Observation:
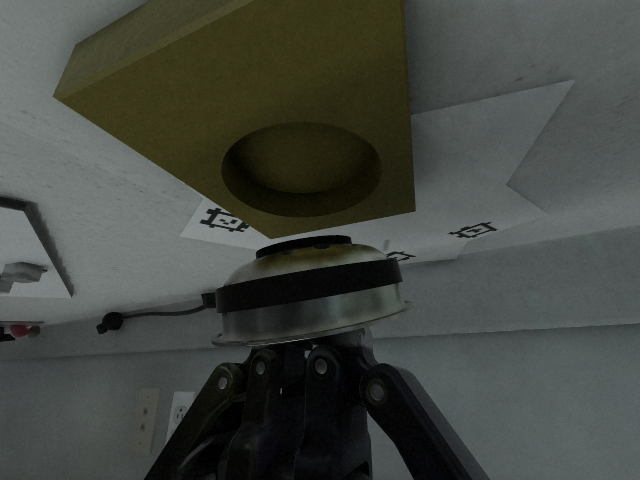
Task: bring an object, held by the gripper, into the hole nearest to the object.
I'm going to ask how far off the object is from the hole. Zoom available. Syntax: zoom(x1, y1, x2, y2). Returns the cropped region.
zoom(60, 0, 450, 390)
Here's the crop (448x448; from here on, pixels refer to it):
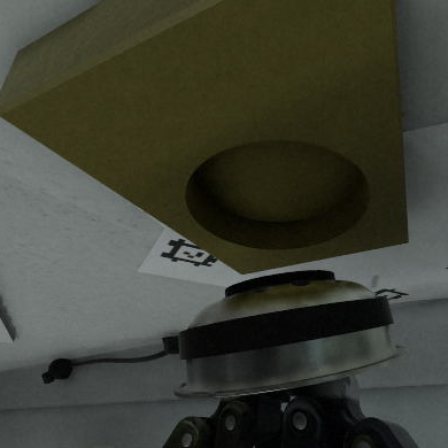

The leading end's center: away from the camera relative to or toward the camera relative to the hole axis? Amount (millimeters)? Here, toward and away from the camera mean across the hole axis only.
Toward, 7.9 mm

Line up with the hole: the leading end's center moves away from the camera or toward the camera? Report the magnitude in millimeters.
Away, 7.9 mm

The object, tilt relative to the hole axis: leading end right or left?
Left

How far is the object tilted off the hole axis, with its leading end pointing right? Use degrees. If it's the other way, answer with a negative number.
-7

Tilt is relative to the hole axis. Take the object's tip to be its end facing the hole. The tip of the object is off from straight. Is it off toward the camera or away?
toward

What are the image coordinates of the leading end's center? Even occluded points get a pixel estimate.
(280, 283)

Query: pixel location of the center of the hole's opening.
(279, 209)

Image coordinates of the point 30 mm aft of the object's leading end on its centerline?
(292, 363)

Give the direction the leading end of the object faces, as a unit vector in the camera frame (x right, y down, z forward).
[-0.16, -0.97, 0.17]

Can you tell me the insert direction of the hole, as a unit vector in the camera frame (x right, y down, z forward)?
[-0.05, -0.93, 0.37]

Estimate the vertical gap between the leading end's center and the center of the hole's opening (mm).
38.9 mm

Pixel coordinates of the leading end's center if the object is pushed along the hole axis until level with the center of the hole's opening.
(278, 199)
